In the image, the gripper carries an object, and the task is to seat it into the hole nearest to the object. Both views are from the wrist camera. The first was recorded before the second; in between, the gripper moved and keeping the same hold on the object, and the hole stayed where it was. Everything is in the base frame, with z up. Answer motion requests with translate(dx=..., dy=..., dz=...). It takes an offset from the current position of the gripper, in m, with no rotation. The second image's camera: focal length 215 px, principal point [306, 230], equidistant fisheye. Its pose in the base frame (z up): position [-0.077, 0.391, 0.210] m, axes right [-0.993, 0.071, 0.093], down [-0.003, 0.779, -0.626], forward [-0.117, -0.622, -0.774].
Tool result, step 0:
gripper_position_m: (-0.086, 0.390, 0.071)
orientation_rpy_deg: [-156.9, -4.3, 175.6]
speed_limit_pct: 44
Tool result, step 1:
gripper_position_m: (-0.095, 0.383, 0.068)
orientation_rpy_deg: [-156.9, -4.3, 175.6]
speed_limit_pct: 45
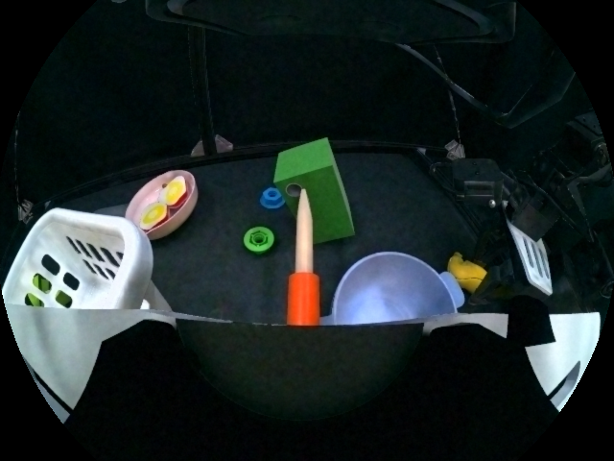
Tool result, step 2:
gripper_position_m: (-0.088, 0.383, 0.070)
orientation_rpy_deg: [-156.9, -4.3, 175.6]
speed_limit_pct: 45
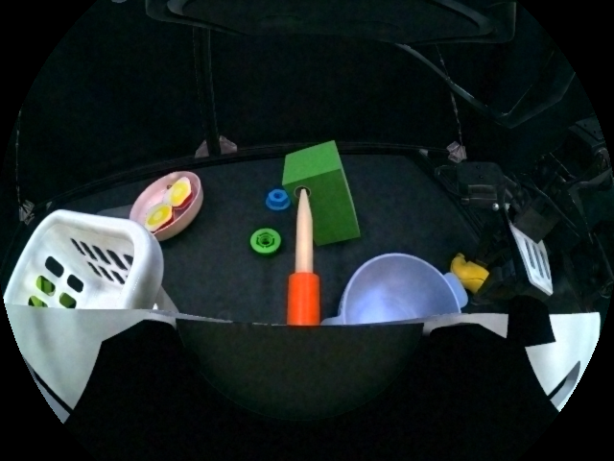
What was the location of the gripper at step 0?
(-0.086, 0.390, 0.071)

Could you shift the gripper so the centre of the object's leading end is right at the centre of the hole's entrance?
translate(dx=0.002, dy=-0.007, dz=-0.005)
